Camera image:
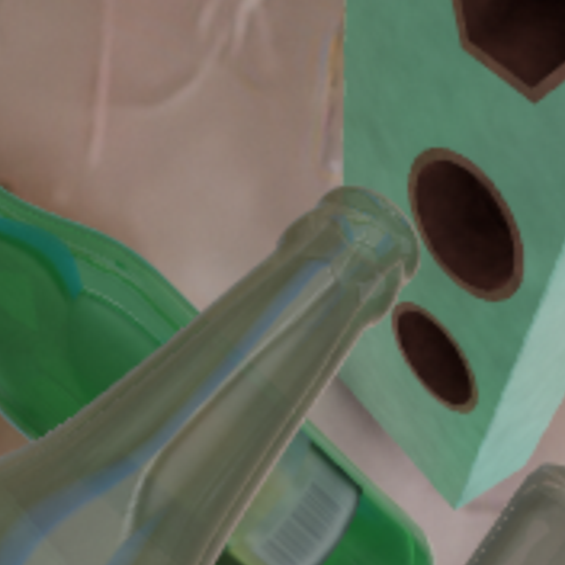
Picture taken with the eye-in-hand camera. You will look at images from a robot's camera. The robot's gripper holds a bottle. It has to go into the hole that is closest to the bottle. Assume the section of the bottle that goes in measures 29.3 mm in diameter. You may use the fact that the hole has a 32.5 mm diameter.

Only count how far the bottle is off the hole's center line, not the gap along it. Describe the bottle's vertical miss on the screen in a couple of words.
Too far up
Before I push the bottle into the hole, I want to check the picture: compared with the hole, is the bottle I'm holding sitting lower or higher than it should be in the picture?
higher
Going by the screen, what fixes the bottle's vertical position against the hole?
Bring it lower
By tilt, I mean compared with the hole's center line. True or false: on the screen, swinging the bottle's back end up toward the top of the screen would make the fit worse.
False
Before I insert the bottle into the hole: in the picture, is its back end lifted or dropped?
Dropped
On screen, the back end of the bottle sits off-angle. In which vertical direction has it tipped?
Down
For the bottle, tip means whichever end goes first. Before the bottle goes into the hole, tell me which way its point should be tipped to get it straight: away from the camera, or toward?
Toward
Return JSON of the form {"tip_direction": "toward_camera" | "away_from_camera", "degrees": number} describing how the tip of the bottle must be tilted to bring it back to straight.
{"tip_direction": "toward_camera", "degrees": 10}
